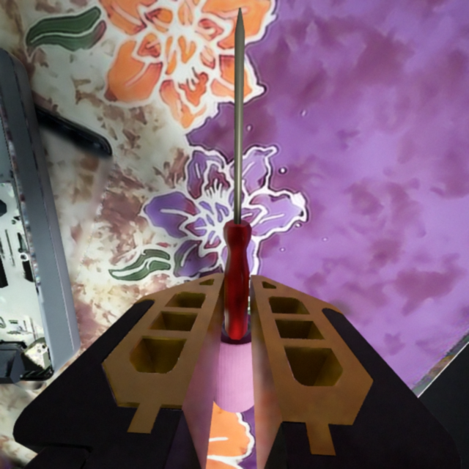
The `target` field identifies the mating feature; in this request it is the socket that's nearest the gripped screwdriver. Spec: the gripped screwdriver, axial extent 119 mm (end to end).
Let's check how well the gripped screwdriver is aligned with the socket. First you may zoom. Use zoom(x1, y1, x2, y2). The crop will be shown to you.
zoom(160, 220, 330, 390)
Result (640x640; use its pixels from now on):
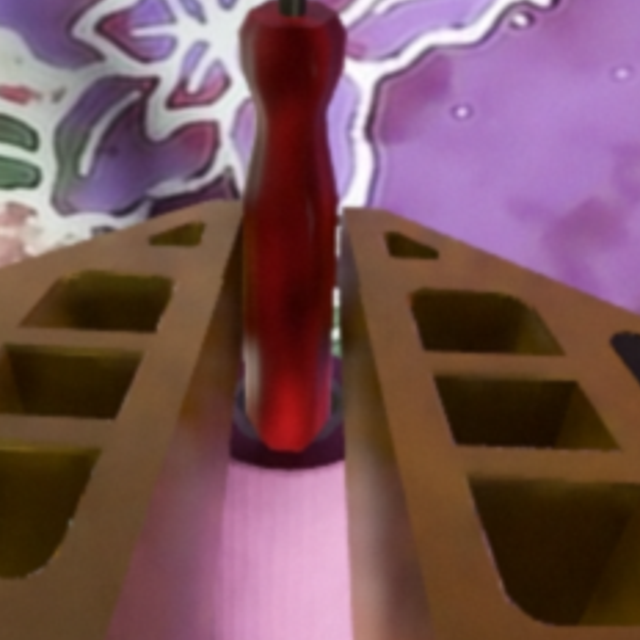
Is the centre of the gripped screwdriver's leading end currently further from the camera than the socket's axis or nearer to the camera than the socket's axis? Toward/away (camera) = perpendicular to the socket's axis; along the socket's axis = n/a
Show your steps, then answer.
Leading end at (287, 429), socket at (287, 401)
Gap along the axis ≈ 2.6 mm
Pushed straight in, it lands at (287, 447)
Its miss has a component of 46.0 px nearer to the camera
Scale that way ≈ 4.85 px/mm
Offset = 46.0 / 4.85 = 9.5 mm
So: Nearer
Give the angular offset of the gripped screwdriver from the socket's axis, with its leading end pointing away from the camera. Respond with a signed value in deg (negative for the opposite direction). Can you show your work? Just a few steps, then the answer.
If it were straight, the gripped screwdriver would be seen about 52° from end-on
It's seen about 41° from end-on
Its back end leans 52 - 41 = 11° nearer to the camera, so its leading end points further from the camera
So: 11
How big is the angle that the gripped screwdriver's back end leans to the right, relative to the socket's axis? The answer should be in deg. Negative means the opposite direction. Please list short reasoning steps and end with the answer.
Leading end at (287, 429)
50 mm back along its center line: (291, 83)
If it were straight, that would be at (294, 55)
The difference has a component of 2.5 px to the left
At about 8.96 px/mm, that's 2.5 / 8.96 = 0.3 mm
Its back end leans asin(0.3 / 50) = 0° that way
So: 0
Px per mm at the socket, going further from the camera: 4.5
